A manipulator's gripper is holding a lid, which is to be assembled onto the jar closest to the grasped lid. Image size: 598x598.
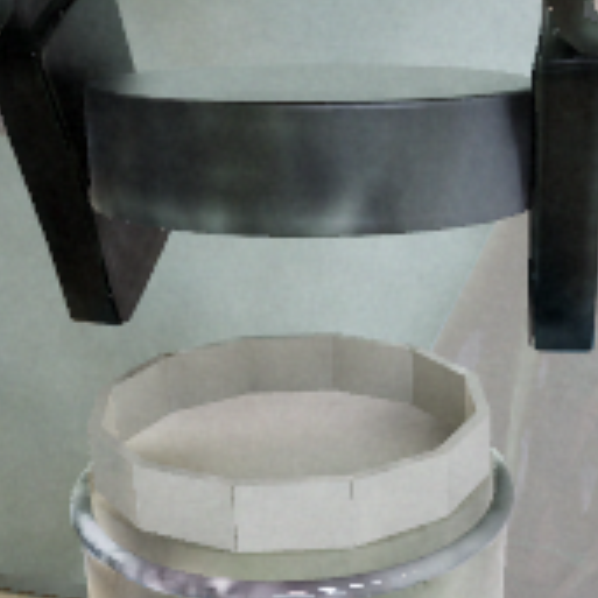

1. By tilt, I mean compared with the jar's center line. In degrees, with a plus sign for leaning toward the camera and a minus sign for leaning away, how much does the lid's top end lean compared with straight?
-4°
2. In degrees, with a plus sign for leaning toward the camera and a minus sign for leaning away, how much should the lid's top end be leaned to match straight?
+4°
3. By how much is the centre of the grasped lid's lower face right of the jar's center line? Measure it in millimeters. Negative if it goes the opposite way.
3.9
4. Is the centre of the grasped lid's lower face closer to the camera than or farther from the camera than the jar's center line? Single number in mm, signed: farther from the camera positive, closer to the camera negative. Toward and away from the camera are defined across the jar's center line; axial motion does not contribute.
13.7
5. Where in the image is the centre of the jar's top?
(290, 399)
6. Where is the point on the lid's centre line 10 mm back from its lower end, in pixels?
(315, 102)
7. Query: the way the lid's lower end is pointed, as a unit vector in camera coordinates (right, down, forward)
[0.00, 0.92, 0.39]
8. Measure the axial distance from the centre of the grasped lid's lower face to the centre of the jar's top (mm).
18.9 mm
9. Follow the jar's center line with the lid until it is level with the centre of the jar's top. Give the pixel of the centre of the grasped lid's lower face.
(322, 354)
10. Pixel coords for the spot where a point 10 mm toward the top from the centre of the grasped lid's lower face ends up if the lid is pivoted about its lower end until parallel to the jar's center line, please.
(314, 103)
